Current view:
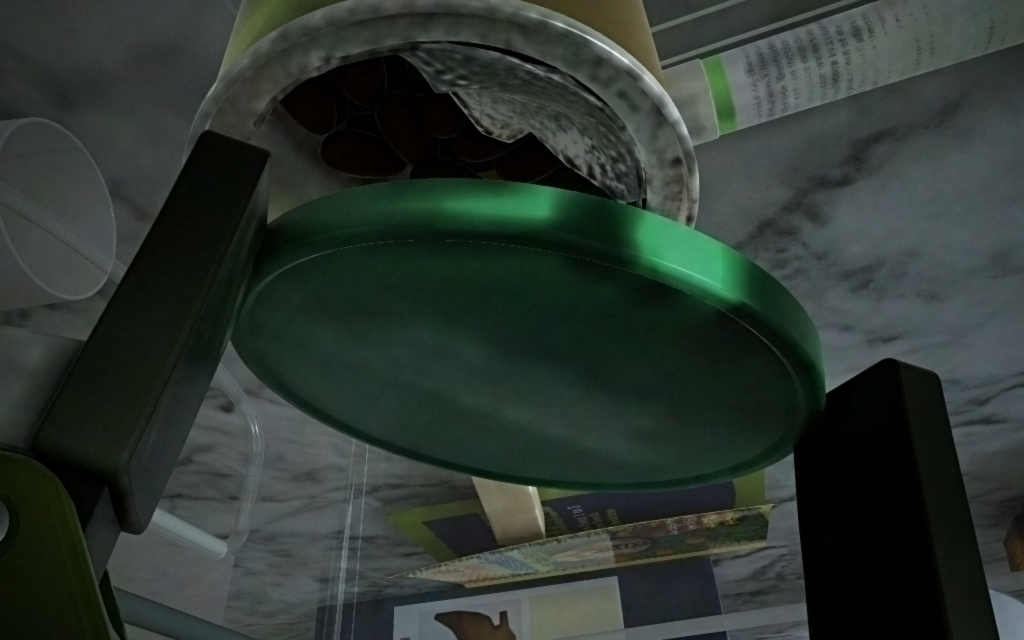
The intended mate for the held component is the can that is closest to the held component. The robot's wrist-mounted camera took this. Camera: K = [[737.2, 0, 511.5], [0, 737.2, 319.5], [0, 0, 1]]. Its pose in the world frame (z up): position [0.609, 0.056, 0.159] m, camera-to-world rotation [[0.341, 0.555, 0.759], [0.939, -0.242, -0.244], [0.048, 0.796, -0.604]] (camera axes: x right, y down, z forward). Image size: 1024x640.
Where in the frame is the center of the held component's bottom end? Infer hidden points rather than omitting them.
(520, 364)
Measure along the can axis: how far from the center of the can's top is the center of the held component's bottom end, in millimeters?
26.1 mm
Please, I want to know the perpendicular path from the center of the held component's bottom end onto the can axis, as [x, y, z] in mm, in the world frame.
[-5.3, -9.9, 0.0]
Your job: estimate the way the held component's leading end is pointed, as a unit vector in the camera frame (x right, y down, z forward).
[0.16, -0.87, 0.47]
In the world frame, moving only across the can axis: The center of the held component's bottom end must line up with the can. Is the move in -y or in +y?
-y
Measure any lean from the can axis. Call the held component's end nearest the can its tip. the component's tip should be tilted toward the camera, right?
no
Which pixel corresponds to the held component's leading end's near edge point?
(520, 180)
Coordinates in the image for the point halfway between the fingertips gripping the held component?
(584, 240)
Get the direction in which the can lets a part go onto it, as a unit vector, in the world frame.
[0.00, 0.00, -1.00]
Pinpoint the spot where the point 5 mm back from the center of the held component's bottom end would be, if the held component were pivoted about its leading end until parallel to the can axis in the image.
(522, 391)
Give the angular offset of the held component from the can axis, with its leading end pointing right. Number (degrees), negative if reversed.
12
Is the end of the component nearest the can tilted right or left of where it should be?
right
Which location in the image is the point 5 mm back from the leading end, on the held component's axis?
(515, 393)
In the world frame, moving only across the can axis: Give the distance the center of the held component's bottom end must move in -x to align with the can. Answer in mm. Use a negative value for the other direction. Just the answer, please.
5.3
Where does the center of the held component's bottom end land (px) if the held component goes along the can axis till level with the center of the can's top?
(512, 240)
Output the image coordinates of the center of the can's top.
(448, 236)
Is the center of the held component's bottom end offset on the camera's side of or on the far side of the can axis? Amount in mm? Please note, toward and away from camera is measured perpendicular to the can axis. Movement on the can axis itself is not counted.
1.5 mm to the far side
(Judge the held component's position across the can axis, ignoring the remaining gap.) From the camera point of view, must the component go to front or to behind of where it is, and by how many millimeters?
To front, 1.5 mm
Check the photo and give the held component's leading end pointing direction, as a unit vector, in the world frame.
[-0.07, 0.24, -0.97]
